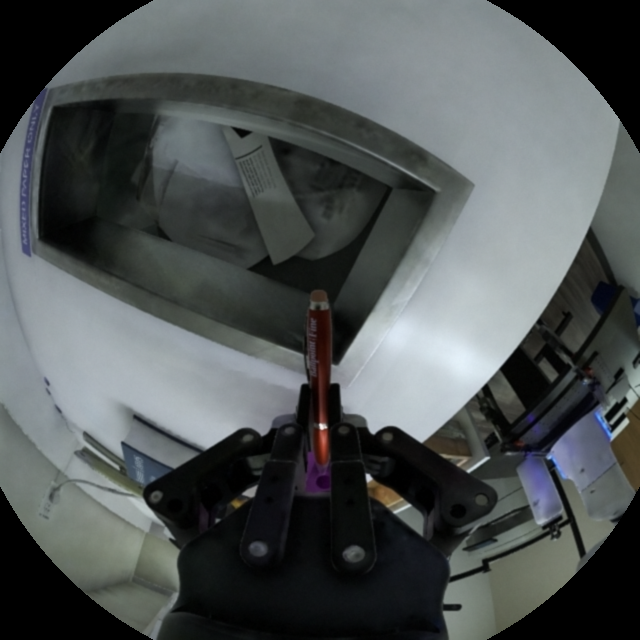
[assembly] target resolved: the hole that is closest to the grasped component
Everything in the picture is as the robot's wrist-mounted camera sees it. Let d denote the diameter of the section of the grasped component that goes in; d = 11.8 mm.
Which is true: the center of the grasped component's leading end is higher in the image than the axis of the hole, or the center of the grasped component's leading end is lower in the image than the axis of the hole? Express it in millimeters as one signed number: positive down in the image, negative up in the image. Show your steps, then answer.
Leading end at (322, 472), hole at (324, 480)
Gap along the axis ≈ 2.9 mm
Pushed straight in, it lands at (322, 472)
Its miss has a component of 7.7 px up in the image
Scale that way ≈ 1.23 px/mm
Offset = 7.7 / 1.23 = 6.3 mm
Final answer: -6.3
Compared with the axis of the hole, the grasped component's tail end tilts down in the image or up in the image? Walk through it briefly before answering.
Leading end at (322, 472)
50 mm back along its center line: (322, 425)
If it were straight, that would be at (323, 460)
The difference has a component of 36.8 px up in the image
At about 1.55 px/mm, that's 36.8 / 1.55 = 23.7 mm
Its tail end leans asin(23.7 / 50) = 28° that way, so its leading end points down in the image
Final answer: up
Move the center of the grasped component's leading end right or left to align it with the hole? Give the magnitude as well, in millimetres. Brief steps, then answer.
Leading end at (322, 472), hole at (324, 480)
Gap along the axis ≈ 2.9 mm
Pushed straight in, it lands at (322, 472)
Its miss has a component of 2.4 px left
Scale that way ≈ 1.32 px/mm
Offset = 2.4 / 1.32 = 1.8 mm
Final answer: 1.8 mm right
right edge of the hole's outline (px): (334, 480)
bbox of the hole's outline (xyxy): [315, 471, 333, 488]
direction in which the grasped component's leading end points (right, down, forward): [0.01, 0.95, 0.32]
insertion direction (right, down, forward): [0.00, 0.68, 0.73]
